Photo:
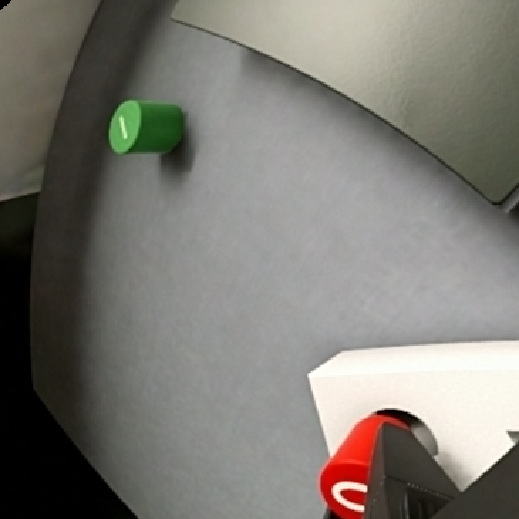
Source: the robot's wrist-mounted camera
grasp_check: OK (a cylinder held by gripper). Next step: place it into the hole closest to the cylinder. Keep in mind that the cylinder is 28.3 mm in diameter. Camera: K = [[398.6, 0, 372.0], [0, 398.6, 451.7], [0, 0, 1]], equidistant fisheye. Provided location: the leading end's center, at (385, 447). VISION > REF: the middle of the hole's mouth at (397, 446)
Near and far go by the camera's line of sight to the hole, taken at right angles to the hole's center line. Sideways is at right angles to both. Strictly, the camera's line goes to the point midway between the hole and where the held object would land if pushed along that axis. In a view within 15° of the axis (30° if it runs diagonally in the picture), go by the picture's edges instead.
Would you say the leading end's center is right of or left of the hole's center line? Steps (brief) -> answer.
Leading end at (385, 447), hole at (397, 446)
Gap along the axis ≈ 2.3 mm
Pushed straight in, it lands at (387, 444)
Its miss has a component of 9.2 px left
Scale that way ≈ 2.68 px/mm
Offset = 9.2 / 2.68 = 3.4 mm
Answer: left

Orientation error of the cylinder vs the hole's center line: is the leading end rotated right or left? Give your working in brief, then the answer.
Leading end at (385, 447)
20 mm back along its center line: (367, 481)
If it were straight, that would be at (362, 477)
The difference has a component of 5.6 px right
At about 3.01 px/mm, that's 5.6 / 3.01 = 1.9 mm
Its rear end leans asin(1.9 / 20) = 5° that way, so its leading end points left
Answer: left

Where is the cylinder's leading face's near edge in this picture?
(404, 421)

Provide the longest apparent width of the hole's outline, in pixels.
85 px

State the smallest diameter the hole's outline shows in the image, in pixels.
68 px

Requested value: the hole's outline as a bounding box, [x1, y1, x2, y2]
[358, 408, 438, 482]

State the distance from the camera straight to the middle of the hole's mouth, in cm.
14.8 cm

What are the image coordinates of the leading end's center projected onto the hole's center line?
(395, 450)
